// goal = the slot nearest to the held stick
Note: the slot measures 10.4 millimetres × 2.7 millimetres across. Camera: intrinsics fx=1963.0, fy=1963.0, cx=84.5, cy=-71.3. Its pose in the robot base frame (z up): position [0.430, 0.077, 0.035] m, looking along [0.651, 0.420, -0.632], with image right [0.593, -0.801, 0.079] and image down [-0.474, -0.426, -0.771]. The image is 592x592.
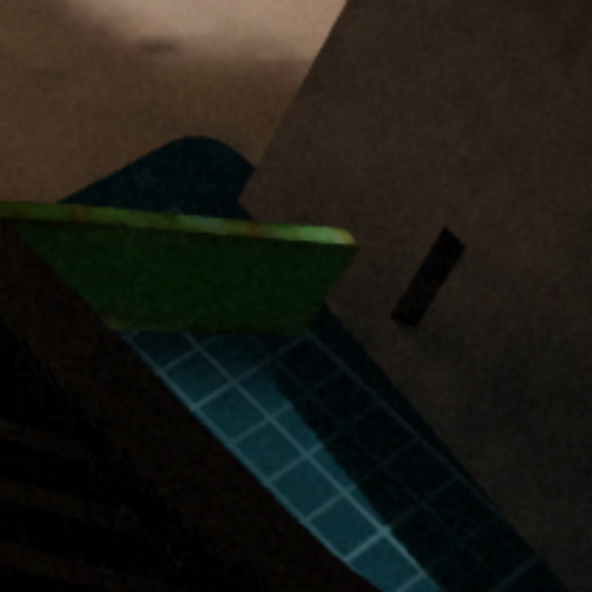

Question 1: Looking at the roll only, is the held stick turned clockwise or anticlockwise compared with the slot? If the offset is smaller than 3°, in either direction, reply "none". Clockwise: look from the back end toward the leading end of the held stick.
none
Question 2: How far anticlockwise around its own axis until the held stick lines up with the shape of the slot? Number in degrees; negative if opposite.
-1
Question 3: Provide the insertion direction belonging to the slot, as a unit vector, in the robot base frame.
[0.86, -0.36, -0.36]
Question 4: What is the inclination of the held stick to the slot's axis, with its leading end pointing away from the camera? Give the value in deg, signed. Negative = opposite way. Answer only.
3
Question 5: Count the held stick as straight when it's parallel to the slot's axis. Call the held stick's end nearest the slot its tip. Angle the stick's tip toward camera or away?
toward
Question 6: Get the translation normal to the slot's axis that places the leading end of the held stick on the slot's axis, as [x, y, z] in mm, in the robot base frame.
[-0.5, 2.6, -3.8]
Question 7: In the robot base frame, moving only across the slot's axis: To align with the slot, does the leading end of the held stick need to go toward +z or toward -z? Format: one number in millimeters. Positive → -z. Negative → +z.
3.8
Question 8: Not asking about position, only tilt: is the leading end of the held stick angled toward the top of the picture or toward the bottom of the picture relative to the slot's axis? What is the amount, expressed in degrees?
Down, 7°
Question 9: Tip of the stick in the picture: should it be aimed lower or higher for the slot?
higher
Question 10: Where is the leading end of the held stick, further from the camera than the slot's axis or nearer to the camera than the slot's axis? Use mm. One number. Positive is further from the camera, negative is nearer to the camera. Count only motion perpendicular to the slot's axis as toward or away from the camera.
-4.5
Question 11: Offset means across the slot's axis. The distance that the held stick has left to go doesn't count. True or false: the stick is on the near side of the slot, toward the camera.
True
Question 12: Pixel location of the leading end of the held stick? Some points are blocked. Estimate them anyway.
(328, 283)
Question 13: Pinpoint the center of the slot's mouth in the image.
(427, 282)
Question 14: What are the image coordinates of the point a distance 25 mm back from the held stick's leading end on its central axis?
(88, 271)
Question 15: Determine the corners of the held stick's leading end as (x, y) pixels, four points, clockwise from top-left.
(352, 229), (366, 245), (304, 337), (291, 320)
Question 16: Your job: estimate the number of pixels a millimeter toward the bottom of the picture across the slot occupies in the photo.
12.1
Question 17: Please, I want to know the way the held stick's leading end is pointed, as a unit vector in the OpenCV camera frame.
[0.74, 0.15, 0.65]
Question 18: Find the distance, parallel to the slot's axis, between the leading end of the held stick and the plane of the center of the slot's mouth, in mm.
16.5 mm
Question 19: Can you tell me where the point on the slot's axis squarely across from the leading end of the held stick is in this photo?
(289, 302)
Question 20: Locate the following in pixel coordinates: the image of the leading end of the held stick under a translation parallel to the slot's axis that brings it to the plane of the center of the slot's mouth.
(466, 264)
